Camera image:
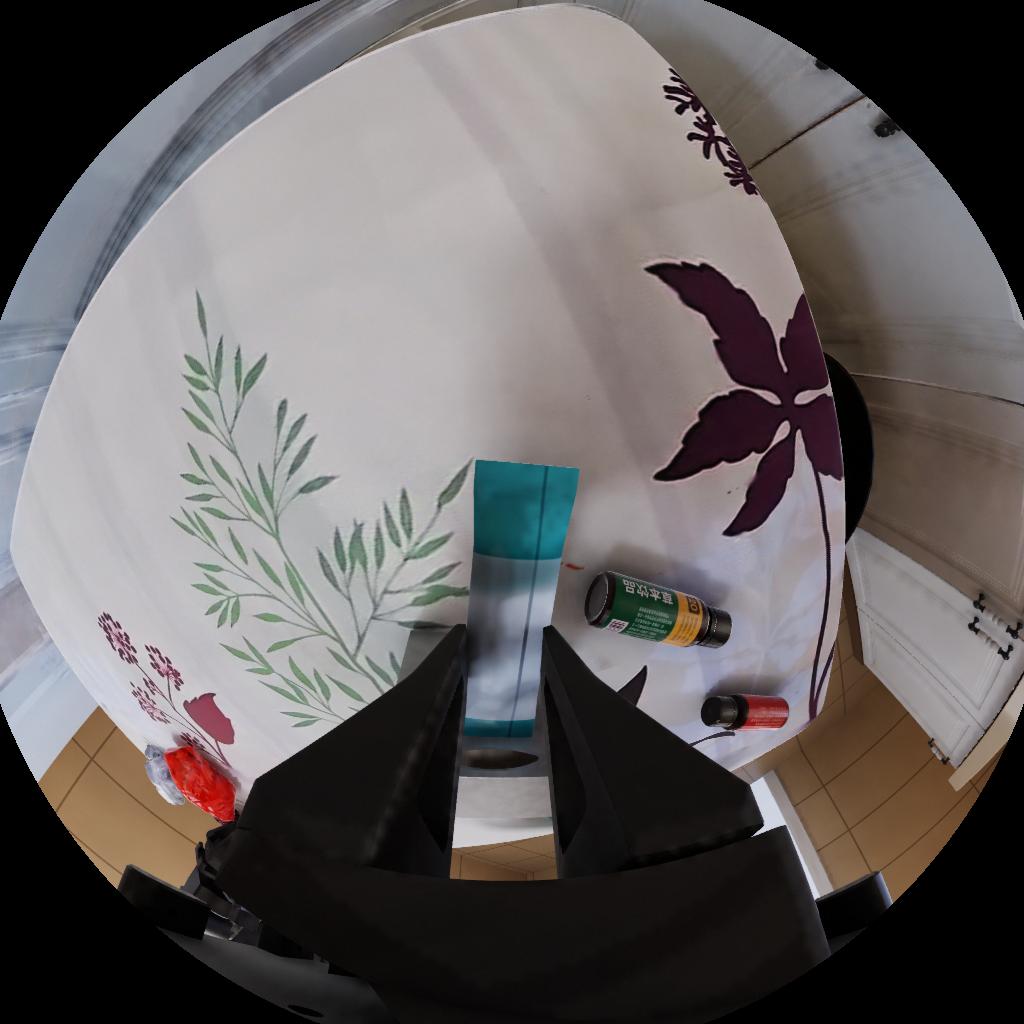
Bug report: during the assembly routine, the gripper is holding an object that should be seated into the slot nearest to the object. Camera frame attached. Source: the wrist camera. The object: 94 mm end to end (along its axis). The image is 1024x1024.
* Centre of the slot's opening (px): (493, 759)
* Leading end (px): (495, 736)
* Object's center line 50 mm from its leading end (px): (510, 620)
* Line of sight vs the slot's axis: 32°

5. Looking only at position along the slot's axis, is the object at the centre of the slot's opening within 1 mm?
Yes
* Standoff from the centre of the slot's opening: 0.1 cm
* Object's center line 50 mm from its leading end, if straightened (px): (504, 628)
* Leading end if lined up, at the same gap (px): (493, 757)
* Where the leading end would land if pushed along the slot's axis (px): (495, 737)

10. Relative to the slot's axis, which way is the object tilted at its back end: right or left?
Right

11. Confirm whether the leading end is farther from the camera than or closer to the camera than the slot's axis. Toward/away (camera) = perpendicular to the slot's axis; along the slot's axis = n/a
Farther

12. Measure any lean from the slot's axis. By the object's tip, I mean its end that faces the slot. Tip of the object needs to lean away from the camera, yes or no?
Yes

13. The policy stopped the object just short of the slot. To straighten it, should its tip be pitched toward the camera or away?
Its tip should be pitched away from the camera.

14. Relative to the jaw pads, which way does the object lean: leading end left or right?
Left
